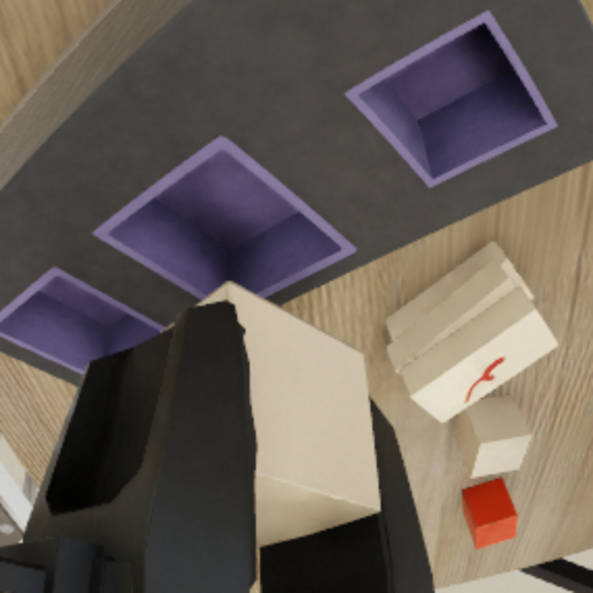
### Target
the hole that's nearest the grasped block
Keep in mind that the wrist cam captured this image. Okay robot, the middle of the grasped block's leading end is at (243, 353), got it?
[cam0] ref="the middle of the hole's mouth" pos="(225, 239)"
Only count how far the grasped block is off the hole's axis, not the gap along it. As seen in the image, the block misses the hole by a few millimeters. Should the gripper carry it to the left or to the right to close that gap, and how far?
To the left, 4.6 mm
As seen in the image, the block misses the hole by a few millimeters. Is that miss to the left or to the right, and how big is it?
To the right, 4.6 mm
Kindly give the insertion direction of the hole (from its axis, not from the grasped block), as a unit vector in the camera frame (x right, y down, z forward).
[0.04, -0.89, 0.46]
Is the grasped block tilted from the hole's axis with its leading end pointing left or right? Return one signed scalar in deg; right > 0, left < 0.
-2.8
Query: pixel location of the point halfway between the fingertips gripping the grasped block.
(255, 373)
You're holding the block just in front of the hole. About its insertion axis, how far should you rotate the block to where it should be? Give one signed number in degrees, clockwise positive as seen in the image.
+6.2°
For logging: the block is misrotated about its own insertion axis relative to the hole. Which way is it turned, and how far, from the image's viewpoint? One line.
counterclockwise 6.2 degrees
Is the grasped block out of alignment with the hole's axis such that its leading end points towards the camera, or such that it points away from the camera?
away
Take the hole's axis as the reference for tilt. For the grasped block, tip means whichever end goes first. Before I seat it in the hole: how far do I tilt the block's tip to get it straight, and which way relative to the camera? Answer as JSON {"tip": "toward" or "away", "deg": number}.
{"tip": "toward", "deg": 1.7}
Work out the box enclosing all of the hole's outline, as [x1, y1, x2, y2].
[106, 147, 343, 308]
